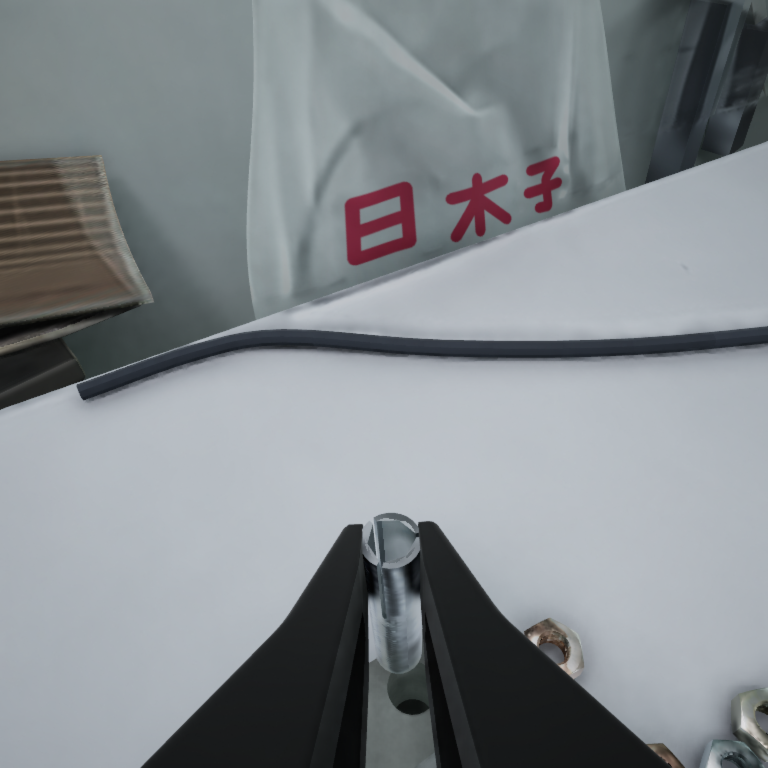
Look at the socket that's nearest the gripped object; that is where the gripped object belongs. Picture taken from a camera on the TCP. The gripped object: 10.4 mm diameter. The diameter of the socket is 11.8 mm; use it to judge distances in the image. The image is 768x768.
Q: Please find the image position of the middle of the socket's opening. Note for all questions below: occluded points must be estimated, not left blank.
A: [412, 687]
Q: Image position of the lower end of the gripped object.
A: [398, 649]
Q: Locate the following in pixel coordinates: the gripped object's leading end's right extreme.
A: [422, 648]
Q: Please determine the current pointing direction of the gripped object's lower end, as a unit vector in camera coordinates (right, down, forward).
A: [0.05, 0.71, 0.71]
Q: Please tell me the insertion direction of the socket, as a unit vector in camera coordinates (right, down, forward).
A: [0.04, 0.71, 0.71]
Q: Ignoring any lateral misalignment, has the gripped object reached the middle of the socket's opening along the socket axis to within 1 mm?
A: No
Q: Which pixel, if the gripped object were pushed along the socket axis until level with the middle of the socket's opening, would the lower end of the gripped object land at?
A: [400, 672]
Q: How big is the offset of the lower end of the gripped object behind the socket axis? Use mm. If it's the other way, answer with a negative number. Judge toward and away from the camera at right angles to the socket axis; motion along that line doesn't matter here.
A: 3.4
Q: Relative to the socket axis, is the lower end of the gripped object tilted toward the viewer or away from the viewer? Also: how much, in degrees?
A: 0.0°
